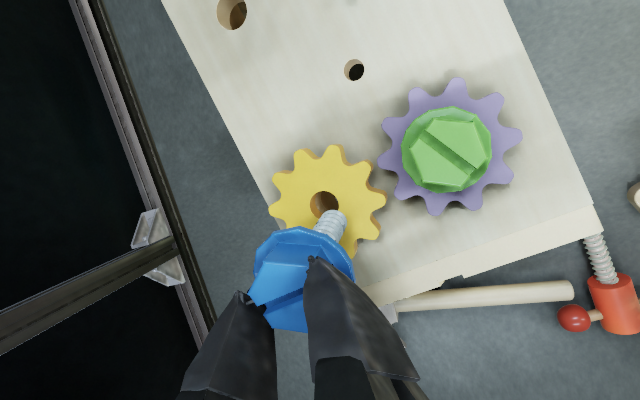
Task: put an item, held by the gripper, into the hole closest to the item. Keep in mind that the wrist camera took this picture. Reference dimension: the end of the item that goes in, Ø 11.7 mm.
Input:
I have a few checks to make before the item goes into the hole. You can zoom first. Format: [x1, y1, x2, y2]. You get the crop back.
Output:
[290, 180, 390, 280]
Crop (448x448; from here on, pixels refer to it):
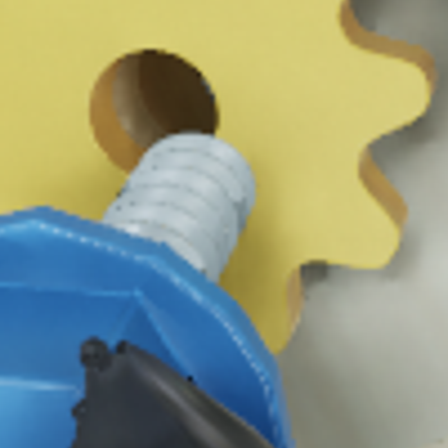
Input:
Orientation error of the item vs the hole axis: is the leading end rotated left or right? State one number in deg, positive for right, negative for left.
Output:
0
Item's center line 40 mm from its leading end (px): (85, 395)
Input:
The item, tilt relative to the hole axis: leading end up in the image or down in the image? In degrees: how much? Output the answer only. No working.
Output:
Up, 8 deg
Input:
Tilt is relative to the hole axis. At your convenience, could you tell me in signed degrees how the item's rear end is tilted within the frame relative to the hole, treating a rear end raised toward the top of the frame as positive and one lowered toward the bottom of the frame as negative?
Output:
-8°
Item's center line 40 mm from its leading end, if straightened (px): (86, 326)
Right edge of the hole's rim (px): (218, 119)
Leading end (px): (205, 182)
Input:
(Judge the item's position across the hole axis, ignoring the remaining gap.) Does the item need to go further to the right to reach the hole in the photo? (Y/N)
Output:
N
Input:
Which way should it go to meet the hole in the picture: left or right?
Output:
Left
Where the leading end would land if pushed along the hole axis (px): (212, 174)
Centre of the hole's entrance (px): (152, 115)
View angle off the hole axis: 20 deg
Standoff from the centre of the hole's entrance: 3 mm
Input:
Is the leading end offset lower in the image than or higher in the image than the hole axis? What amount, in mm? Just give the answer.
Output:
Lower, 6 mm
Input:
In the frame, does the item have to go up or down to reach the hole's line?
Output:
It has to go up in the frame.
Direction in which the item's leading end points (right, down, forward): [0.26, -0.34, 0.90]
